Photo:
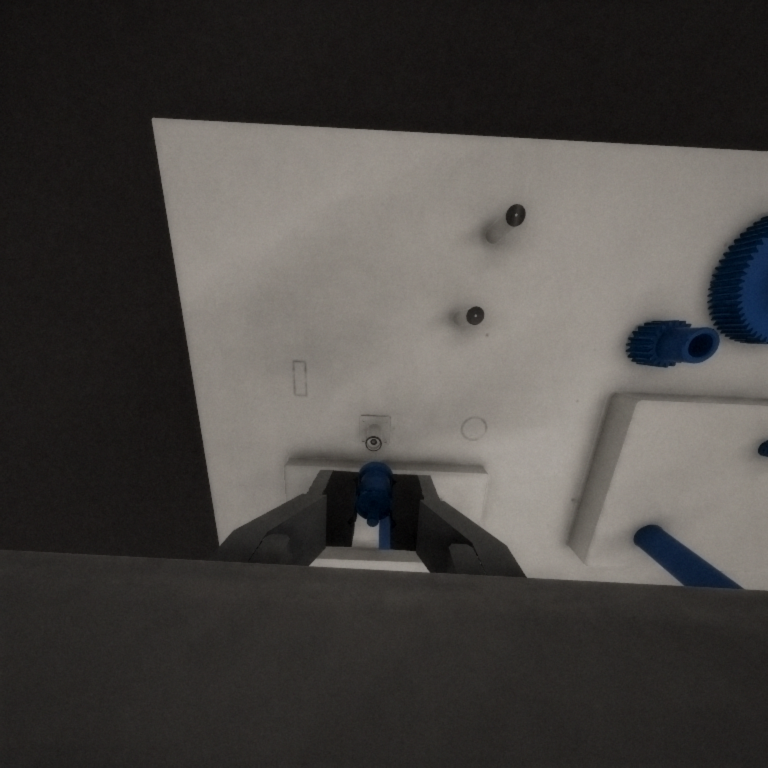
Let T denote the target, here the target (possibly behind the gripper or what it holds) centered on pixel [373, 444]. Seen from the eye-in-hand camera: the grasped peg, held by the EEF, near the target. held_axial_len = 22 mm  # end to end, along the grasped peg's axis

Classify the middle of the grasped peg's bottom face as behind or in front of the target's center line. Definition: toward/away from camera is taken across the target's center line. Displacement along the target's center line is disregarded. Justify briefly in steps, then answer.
Leading end at (375, 476), target at (373, 444)
Gap along the axis ≈ 22.6 mm
Pushed straight on, it lands at (377, 448)
Its miss has a component of 4.0 px away from the viewer
Scale that way ≈ 1.8 px/mm
Offset = 4.0 / 1.8 = 2.2 mm
=> Behind
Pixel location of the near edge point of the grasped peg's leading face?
(377, 460)
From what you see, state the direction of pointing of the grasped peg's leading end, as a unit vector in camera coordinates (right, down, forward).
[0.01, -0.23, 0.97]
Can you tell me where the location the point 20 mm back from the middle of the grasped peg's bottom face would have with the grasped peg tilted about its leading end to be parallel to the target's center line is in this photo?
(373, 516)
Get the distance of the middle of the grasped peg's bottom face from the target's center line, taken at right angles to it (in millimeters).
3.1 mm
